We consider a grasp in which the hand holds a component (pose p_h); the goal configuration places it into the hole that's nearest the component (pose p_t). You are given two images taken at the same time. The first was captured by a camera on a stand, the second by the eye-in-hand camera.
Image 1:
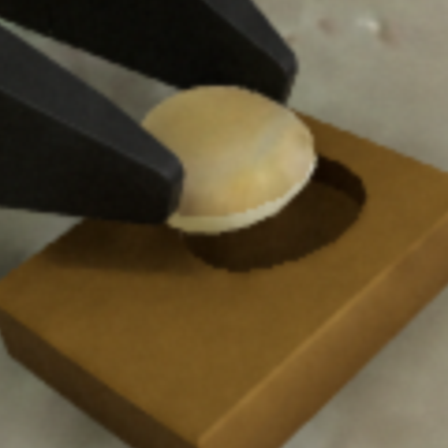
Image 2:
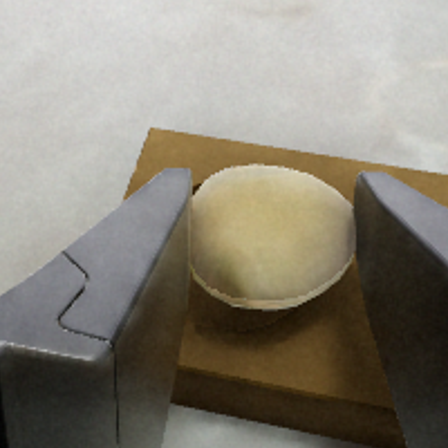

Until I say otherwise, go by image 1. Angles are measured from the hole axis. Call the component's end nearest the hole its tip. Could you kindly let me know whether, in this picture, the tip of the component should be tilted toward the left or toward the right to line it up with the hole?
The tip should be tilted toward the right.

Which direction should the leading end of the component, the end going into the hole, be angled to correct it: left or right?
right

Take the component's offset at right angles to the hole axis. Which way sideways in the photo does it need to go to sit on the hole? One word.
right

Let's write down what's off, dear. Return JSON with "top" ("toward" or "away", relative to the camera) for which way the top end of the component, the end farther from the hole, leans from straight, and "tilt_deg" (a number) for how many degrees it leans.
{"top": "toward", "tilt_deg": 4.9}

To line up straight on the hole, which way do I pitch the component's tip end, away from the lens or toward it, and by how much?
Toward the lens, 4.9°

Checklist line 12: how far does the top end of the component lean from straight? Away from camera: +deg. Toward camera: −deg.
-4.9°
